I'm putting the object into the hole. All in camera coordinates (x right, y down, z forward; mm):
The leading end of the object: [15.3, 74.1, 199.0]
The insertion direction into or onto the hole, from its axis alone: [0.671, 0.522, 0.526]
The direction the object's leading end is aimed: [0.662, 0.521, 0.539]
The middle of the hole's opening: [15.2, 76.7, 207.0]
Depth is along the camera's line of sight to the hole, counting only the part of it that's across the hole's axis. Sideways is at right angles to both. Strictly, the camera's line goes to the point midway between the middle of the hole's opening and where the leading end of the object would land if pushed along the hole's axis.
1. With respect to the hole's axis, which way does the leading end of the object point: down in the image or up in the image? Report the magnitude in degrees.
0°

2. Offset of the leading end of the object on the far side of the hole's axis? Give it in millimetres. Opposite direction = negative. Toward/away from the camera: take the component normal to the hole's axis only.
-6.4

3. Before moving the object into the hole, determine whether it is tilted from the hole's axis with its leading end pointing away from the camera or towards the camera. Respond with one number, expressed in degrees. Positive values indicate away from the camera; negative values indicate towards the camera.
1
